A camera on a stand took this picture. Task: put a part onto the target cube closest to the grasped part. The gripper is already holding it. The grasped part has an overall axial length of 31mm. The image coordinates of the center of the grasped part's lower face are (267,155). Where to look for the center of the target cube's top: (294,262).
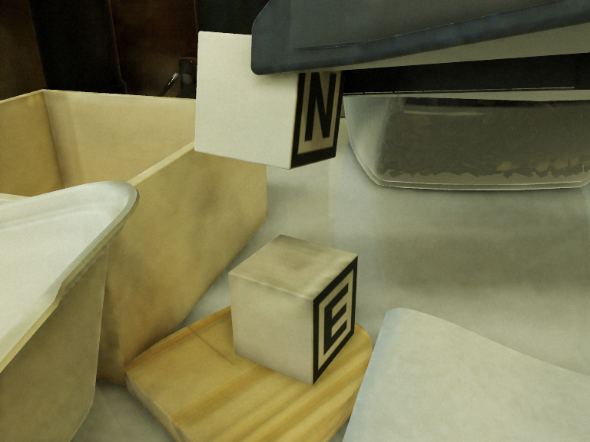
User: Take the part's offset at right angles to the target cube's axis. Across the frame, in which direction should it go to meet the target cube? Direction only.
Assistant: right
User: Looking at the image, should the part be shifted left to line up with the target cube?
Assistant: No
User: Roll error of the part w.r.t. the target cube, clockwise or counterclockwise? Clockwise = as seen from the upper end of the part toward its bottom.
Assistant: Counterclockwise
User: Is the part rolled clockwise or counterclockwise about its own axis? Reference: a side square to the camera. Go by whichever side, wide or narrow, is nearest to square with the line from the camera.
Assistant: Clockwise
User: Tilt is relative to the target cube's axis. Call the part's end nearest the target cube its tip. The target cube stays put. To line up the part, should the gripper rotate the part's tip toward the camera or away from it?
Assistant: Rotate the tip 9° away from the camera.
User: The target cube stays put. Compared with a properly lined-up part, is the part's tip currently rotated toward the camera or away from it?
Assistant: The tip is rotated 9° toward the camera.
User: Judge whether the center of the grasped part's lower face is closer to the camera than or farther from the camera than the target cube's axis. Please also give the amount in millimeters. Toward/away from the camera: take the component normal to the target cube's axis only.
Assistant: 3.2 mm farther
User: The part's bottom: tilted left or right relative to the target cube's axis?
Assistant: Left
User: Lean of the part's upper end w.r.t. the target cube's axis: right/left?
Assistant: Right
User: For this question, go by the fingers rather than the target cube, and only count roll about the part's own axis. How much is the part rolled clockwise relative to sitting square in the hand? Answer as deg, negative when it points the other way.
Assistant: 1
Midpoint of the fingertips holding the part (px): (281,60)
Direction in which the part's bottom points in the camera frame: [-0.10, 0.95, 0.29]
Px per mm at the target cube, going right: 3.3
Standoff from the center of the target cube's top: 33.2 mm
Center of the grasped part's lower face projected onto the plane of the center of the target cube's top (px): (270,257)
